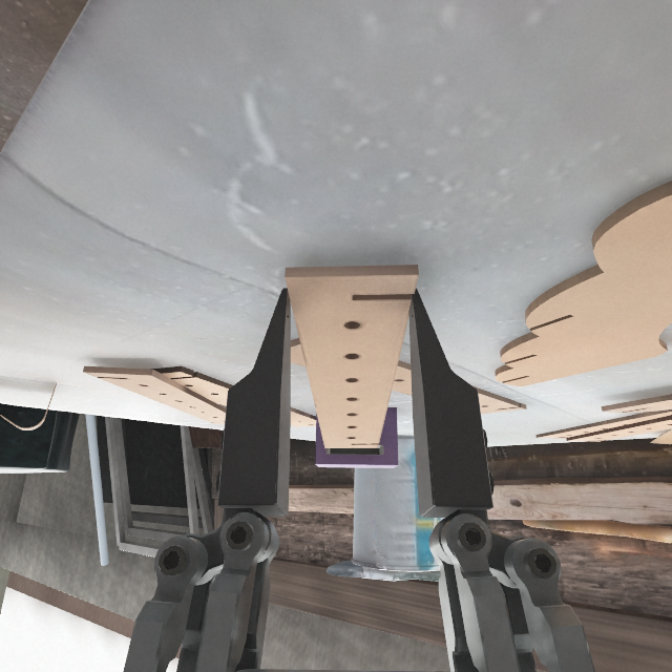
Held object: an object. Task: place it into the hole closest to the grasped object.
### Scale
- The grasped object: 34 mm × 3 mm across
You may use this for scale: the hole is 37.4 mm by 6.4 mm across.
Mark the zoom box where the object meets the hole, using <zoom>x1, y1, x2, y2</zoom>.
<zoom>290, 370, 400, 480</zoom>
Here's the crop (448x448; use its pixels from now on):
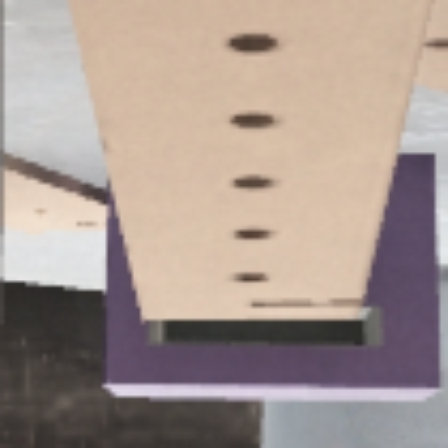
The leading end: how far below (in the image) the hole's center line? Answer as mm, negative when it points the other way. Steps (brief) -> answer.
Leading end at [250, 309], hole at [264, 324]
Gap along the axis ≈ 32.3 mm
Pushed straight in, it lands at [250, 327]
Its miss has a component of 2.6 px toward the bottom of the picture
Scale that way ≈ 5.9 px/mm
Offset = 2.6 / 5.9 = 0.4 mm
Answer: 0.4
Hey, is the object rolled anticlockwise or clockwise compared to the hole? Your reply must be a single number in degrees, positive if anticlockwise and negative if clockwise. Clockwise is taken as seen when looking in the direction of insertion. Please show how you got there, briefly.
Across its leading end, its midline runs from [142, 311] to [358, 308]
Matched to the hole, that would run from [143, 308] to [358, 311]
So it's rolled about 1° anticlockwise
Answer: 1
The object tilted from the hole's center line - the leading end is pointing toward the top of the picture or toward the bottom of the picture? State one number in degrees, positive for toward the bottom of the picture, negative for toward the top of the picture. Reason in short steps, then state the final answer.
Leading end at [250, 309]
50 mm back along its center line: [250, 225]
If it were straight, that would be at [250, 274]
The difference has a component of 48.7 px toward the top of the picture
At about 7.62 px/mm, that's 48.7 / 7.62 = 6.4 mm
Its back end leans asin(6.4 / 50) = 7° that way, so its leading end points toward the bottom of the picture
Answer: 7
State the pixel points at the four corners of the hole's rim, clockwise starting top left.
[157, 304], [372, 307], [372, 345], [156, 342]
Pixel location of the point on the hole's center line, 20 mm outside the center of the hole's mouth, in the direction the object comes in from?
[265, 314]
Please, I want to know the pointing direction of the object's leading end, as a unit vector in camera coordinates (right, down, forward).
[0.03, 0.44, 0.90]
